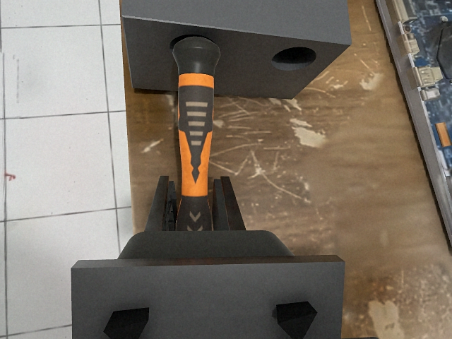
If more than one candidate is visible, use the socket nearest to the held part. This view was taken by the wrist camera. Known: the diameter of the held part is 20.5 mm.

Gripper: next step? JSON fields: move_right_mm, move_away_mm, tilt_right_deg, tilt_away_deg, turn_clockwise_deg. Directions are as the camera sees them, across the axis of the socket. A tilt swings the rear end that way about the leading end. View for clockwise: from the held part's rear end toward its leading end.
{"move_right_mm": -1.7, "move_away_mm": 9.1, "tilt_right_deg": 2, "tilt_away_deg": -15, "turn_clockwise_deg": 0}
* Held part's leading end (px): (196, 38)
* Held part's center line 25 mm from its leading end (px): (196, 97)
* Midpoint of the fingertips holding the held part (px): (194, 195)
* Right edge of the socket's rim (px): (216, 49)
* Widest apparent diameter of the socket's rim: 48 px
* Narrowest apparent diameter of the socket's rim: 27 px
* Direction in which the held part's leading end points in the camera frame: [0.02, -1.00, -0.07]
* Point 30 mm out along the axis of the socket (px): (193, 110)
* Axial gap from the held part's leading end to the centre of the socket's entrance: 0.8 mm
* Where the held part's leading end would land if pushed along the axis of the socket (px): (196, 37)
